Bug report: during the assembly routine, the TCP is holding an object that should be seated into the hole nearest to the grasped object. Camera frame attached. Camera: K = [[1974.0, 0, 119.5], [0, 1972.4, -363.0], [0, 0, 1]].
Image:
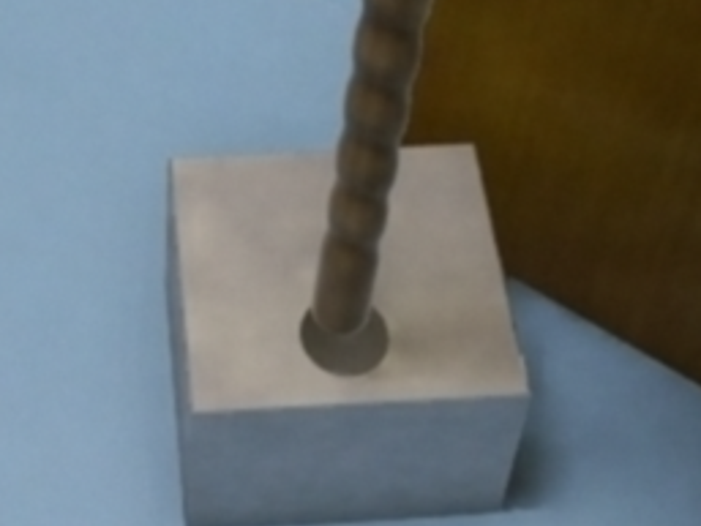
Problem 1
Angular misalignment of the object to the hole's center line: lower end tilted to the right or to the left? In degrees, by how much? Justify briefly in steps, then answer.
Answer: Lower end at (339, 311)
50 mm back along its center line: (379, 88)
If it were straight, that would be at (370, 84)
The difference has a component of 8.7 px to the right
At about 8.77 px/mm, that's 8.7 / 8.77 = 1.0 mm
Its upper end leans asin(1.0 / 50) = 1° that way, so its lower end points to the left
So: Left, 1°
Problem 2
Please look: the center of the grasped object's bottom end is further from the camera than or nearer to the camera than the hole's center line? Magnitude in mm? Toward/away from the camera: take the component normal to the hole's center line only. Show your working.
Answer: Lower end at (339, 311), hole at (344, 335)
Gap along the axis ≈ 12.2 mm
Pushed straight in, it lands at (332, 358)
Its miss has a component of 25.2 px nearer to the camera
Scale that way ≈ 6.7 px/mm
Offset = 25.2 / 6.7 = 3.8 mm
So: Nearer, 3.8 mm
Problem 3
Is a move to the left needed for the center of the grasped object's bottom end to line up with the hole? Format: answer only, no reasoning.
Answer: No
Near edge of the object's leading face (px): (335, 338)
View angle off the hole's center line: 30°
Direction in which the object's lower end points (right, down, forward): [-0.02, 0.74, 0.67]
